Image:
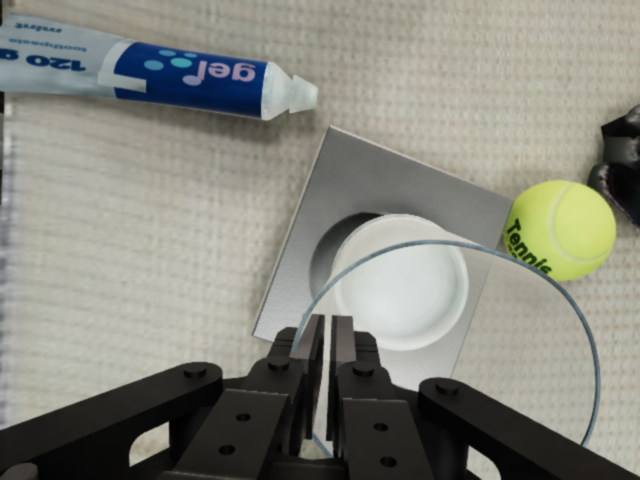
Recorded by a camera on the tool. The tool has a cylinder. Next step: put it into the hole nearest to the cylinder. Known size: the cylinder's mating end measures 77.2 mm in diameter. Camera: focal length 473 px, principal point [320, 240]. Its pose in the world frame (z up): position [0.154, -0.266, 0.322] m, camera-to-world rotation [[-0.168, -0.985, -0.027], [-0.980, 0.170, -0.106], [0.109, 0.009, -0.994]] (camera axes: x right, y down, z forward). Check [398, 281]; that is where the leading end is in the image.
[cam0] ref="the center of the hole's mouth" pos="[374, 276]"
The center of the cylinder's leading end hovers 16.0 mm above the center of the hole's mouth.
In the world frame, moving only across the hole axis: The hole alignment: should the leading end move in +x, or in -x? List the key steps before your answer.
Move right ≈ -10.5 mm, along [-0.17, -0.99, 0.00]
Move down in the image ≈ -1.4 mm, along [-0.99, 0.17, 0.00]
x: -10.5 × -0.17 + -1.4 × -0.99 = 3.2 mm
So: +x

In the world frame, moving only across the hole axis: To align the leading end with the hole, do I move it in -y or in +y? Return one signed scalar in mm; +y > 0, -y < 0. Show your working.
Move right ≈ -10.5 mm, along [-0.17, -0.99, 0.00]
Move down in the image ≈ -1.4 mm, along [-0.99, 0.17, 0.00]
y: -10.5 × -0.99 + -1.4 × 0.17 = 10.2 mm
So: 10.2

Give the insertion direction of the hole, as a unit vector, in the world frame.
[0.00, 0.00, -1.00]

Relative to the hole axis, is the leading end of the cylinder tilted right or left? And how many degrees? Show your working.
Leading end at [398, 281]
50 mm back along its center line: [408, 302]
If it were straight, that would be at [427, 291]
The difference has a component of 18.0 px left
At about 2.08 px/mm, that's 18.0 / 2.08 = 8.7 mm
Its rear end leans asin(8.7 / 50) = 10° that way, so its leading end points right
So: right, 10 deg

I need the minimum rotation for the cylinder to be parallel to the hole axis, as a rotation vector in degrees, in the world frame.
[11, 4, 0]

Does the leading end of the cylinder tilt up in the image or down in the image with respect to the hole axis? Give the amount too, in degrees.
up, 6 deg

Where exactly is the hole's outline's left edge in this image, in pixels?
[308, 277]

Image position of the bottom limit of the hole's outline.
[373, 342]

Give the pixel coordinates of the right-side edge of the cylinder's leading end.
[466, 282]

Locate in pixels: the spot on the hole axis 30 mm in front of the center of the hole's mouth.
[386, 281]

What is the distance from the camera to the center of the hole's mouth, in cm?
28.9 cm

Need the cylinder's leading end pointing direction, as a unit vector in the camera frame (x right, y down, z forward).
[0.07, -0.11, 0.99]

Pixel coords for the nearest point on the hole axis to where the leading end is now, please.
[380, 279]

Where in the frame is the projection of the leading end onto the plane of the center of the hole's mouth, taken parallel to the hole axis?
[391, 278]
